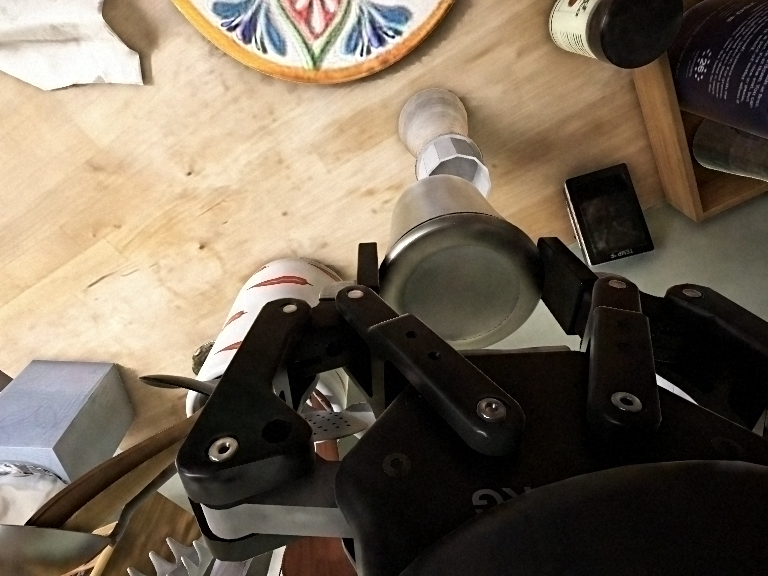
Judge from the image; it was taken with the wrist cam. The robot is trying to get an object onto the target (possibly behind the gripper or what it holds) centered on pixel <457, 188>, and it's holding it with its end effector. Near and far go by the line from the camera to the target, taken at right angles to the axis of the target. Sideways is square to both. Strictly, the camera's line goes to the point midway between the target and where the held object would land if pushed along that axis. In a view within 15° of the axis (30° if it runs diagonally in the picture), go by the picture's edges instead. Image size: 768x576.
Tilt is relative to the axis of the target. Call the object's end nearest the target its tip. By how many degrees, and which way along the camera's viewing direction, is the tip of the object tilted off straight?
3° toward the camera
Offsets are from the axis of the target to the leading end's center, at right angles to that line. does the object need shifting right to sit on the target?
yes
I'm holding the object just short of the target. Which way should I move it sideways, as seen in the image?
Right.
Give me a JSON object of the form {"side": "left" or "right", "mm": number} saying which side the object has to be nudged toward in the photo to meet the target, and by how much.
{"side": "right", "mm": 15}
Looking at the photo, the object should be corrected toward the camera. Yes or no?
No
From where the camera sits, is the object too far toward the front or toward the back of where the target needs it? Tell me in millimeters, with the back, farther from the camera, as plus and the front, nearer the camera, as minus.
-12 mm
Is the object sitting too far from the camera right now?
No
